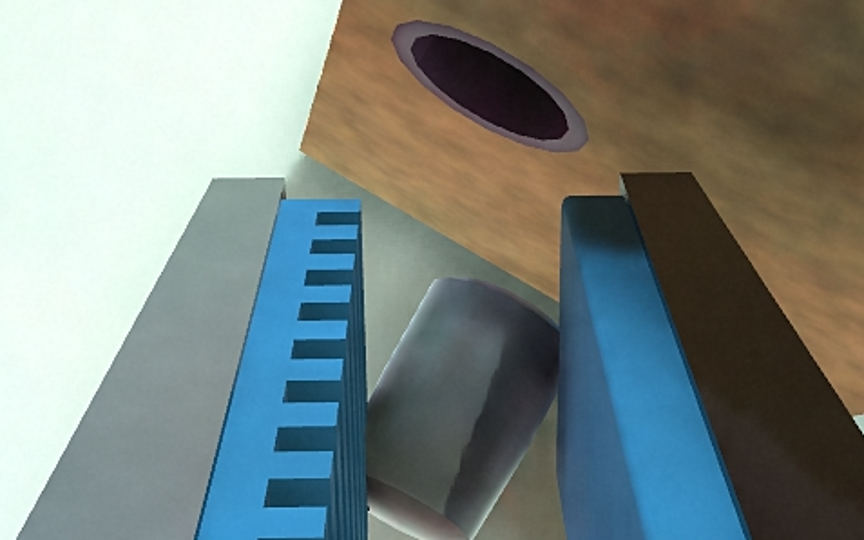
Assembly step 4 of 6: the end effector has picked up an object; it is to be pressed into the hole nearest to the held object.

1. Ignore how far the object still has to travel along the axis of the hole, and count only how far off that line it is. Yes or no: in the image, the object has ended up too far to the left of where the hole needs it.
No

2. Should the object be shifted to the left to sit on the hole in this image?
Yes

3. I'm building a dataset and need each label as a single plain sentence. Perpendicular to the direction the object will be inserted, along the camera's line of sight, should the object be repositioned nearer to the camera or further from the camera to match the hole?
It should be repositioned further from the camera.

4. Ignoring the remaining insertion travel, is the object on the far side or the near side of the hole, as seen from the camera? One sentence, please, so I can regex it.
It is on the near side.

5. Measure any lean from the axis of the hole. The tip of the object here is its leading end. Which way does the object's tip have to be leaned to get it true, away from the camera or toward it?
Toward

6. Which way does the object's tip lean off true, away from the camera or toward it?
Away
